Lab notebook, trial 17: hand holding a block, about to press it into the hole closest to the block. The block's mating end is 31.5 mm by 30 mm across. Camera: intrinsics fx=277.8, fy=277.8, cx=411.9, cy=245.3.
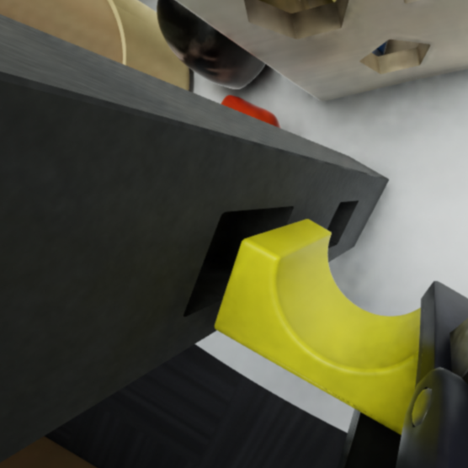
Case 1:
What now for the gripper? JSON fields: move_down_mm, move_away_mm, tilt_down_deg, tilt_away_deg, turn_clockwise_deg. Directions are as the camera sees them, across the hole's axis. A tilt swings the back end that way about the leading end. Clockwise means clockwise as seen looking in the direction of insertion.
{"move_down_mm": -0.3, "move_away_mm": -0.4, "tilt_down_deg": 0, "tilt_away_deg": 1, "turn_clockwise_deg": 5}
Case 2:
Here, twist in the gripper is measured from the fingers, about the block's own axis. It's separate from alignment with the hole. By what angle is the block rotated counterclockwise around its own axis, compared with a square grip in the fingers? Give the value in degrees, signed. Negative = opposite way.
-1
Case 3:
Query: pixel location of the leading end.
(265, 266)
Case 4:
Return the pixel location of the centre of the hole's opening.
(246, 254)
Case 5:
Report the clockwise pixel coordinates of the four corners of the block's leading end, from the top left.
(240, 237), (308, 216), (280, 285), (208, 331)
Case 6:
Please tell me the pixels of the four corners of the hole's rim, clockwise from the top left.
(222, 212), (296, 205), (261, 281), (179, 321)
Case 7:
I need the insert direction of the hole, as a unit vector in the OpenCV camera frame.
[-0.87, -0.50, 0.00]
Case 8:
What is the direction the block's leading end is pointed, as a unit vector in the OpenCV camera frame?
[-0.87, -0.49, 0.01]
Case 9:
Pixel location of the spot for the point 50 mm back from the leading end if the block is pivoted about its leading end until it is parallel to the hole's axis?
(408, 348)
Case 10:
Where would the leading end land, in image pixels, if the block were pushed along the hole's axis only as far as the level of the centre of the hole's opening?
(246, 256)
